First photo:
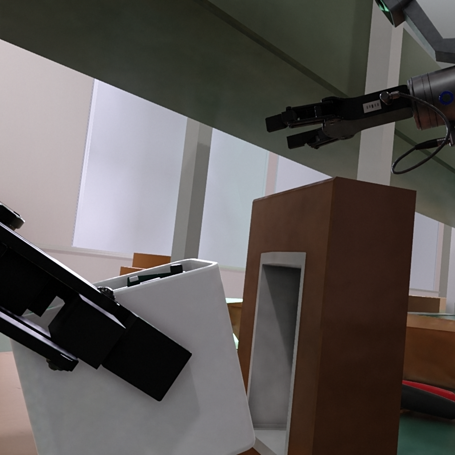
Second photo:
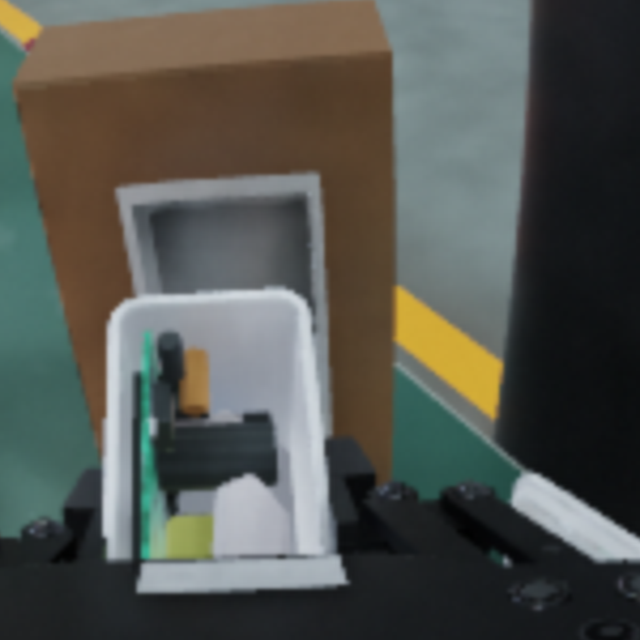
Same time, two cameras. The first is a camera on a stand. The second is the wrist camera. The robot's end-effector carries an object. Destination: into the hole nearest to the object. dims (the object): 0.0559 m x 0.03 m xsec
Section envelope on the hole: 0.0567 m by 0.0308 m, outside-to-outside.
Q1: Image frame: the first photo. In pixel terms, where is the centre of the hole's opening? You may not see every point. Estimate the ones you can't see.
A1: (271, 351)
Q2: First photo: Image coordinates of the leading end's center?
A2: (224, 345)
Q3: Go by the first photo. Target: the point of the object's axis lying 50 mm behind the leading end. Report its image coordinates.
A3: (62, 398)
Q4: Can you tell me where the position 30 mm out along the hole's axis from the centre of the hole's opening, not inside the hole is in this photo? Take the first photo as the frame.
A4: (180, 346)
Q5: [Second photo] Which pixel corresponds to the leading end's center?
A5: (216, 378)
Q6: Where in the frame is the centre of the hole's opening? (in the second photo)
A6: (234, 326)
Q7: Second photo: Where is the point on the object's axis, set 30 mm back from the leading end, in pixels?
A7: (222, 540)
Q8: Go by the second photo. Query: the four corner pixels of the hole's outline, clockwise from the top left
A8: (130, 203), (308, 190), (321, 428), (172, 435)
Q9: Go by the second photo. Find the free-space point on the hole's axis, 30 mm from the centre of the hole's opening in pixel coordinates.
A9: (229, 439)
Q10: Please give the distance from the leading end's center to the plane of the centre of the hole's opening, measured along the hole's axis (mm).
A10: 15.3 mm
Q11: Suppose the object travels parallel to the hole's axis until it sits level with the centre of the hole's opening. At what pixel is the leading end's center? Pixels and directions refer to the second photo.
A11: (219, 324)
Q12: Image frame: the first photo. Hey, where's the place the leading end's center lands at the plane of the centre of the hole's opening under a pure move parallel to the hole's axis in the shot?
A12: (268, 348)
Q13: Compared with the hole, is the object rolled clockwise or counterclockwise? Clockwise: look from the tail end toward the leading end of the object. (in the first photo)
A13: clockwise
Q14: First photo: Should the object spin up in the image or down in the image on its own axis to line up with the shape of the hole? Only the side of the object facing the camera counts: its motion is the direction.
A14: up
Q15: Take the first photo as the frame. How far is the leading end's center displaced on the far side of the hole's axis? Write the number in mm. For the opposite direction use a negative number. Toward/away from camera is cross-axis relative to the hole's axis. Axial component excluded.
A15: 2.5
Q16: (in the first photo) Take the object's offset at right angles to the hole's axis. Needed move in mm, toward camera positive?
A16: 2.5 mm
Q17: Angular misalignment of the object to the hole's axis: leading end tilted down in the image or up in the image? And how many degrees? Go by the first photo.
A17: up, 20°
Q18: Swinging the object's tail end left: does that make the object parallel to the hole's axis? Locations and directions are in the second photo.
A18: yes
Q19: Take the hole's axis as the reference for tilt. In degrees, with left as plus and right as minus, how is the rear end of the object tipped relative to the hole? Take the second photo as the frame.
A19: -5°
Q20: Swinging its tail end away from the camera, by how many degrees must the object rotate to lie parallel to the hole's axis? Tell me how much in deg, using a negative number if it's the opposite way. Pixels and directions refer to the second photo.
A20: -20
